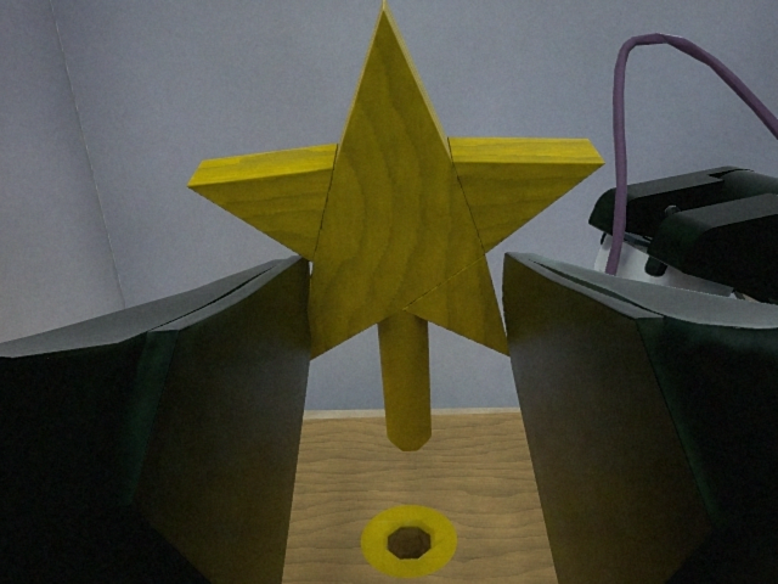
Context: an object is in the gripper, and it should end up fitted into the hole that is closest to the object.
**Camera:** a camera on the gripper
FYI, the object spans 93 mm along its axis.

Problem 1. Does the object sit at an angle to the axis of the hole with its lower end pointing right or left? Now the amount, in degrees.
0°

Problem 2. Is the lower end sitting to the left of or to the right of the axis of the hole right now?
right

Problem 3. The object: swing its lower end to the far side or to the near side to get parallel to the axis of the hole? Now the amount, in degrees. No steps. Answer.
near side, 12°

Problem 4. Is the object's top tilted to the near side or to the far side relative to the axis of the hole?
near side
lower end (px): [409, 438]
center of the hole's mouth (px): [408, 539]
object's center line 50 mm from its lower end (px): [398, 252]
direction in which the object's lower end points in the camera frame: [0.06, 0.82, 0.57]
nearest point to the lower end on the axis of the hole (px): [402, 439]
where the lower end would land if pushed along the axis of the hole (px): [415, 538]
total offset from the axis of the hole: 1.7 mm
